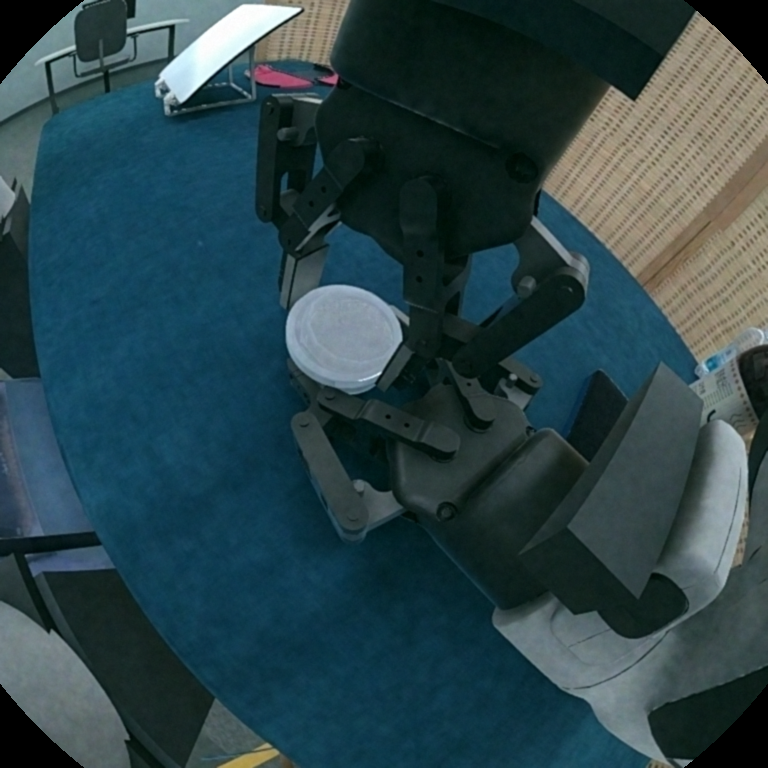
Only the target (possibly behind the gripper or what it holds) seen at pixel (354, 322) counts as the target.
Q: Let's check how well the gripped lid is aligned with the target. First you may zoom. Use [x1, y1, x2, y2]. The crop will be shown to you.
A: [240, 270, 480, 510]
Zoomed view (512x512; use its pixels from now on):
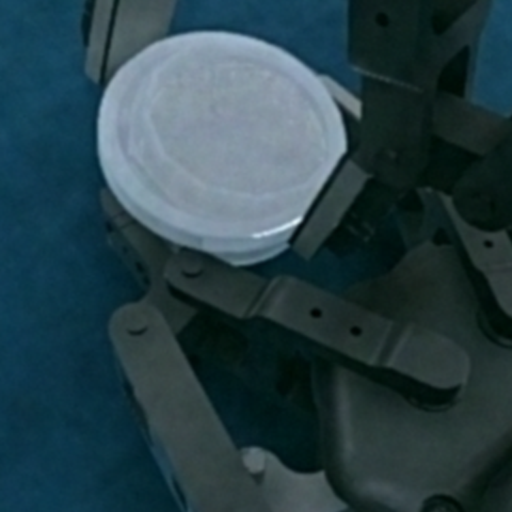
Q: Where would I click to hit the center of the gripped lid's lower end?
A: x=220, y=141
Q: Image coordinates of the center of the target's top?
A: x=245, y=112
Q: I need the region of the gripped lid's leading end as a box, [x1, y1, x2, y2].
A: [98, 48, 336, 252]
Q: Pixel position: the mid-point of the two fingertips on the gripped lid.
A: x=218, y=139
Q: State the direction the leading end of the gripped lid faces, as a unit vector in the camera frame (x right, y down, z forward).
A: [-0.26, 0.42, 0.87]
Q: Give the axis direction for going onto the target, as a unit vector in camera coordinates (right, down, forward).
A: [-0.27, 0.44, 0.85]
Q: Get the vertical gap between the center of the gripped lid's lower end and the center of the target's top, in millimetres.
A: 4 mm
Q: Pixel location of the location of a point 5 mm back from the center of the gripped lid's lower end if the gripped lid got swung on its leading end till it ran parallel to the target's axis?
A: x=224, y=129
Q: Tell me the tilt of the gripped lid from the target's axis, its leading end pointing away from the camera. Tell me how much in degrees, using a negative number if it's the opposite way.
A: 1
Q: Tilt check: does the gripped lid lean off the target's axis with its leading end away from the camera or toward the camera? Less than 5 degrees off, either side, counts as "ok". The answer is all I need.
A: ok
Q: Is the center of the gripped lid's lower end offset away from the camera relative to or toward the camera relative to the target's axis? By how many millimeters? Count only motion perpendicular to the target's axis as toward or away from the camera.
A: toward, 14 mm
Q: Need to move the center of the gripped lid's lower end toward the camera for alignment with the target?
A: no
